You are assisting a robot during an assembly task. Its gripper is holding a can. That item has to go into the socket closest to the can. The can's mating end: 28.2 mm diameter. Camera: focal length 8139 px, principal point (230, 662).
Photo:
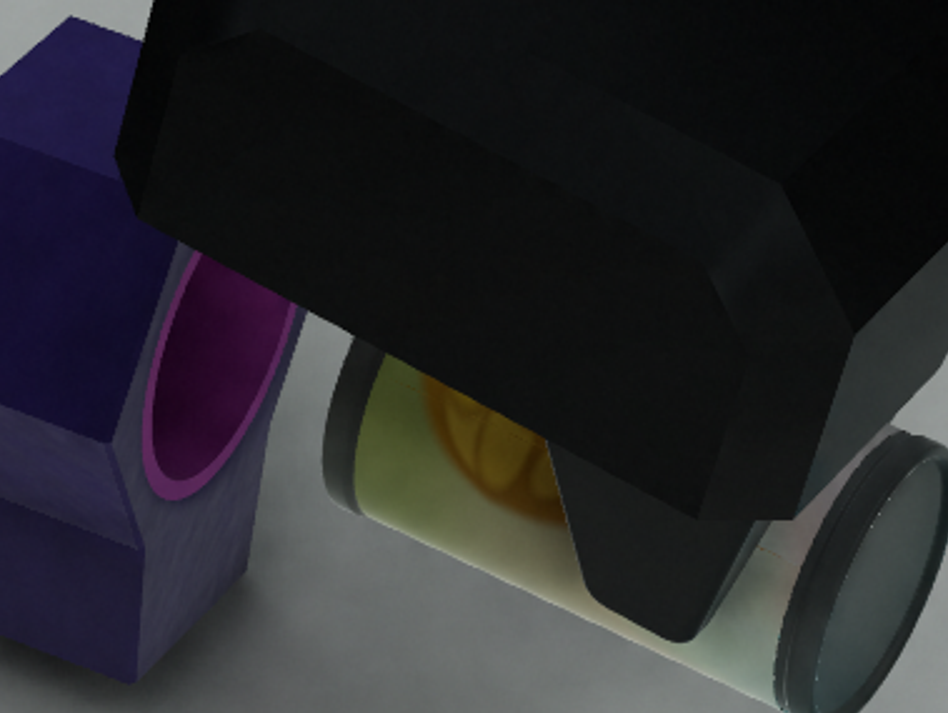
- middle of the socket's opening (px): (226, 333)
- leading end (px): (397, 365)
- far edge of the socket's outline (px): (276, 351)
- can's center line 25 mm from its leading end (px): (635, 470)
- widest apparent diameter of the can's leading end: 306 px
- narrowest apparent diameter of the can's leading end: 104 px
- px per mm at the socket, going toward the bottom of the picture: 10.6
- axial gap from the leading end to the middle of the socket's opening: 22.9 mm
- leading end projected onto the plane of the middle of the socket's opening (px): (177, 284)
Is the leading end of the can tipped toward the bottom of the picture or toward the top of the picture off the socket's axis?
up
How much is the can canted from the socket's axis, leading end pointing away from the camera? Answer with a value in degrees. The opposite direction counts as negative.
+1
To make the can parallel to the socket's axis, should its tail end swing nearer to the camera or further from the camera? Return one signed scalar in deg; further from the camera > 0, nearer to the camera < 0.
+1
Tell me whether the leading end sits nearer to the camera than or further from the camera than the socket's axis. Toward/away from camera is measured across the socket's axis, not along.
nearer
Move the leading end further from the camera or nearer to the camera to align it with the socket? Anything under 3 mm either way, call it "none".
further
